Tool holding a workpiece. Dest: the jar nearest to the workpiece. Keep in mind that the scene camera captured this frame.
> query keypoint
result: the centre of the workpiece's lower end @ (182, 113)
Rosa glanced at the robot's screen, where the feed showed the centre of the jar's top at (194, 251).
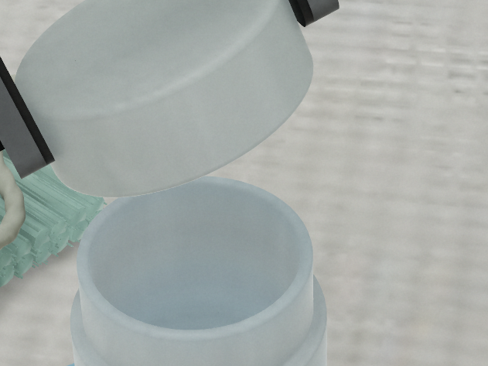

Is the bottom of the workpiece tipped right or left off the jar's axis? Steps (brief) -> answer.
Bottom at (182, 113)
10 mm back along its center line: (161, 67)
If it were straight, that would be at (179, 69)
The difference has a component of 18.4 px left
At about 5.67 px/mm, that's 18.4 / 5.67 = 3.2 mm
Its top leans asin(3.2 / 10) = 19° that way, so its bottom points right
Answer: right
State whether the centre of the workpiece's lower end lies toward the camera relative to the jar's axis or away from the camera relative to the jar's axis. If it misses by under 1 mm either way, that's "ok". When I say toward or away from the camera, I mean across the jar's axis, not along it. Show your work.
Bottom at (182, 113), jar at (194, 251)
Gap along the axis ≈ 34.1 mm
Pushed straight on, it lands at (190, 252)
Its miss has a component of 0.1 px toward the camera
Scale that way ≈ 3.6 px/mm
Offset = 0.1 / 3.6 = 0.0 mm
Answer: ok
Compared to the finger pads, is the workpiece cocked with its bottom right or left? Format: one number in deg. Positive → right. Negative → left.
-1
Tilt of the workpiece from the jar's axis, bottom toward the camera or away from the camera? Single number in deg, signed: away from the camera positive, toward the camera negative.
-10
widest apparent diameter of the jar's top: 239 px
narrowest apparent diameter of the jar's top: 162 px
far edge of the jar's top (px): (189, 173)
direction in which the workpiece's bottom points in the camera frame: [0.39, 0.80, 0.46]
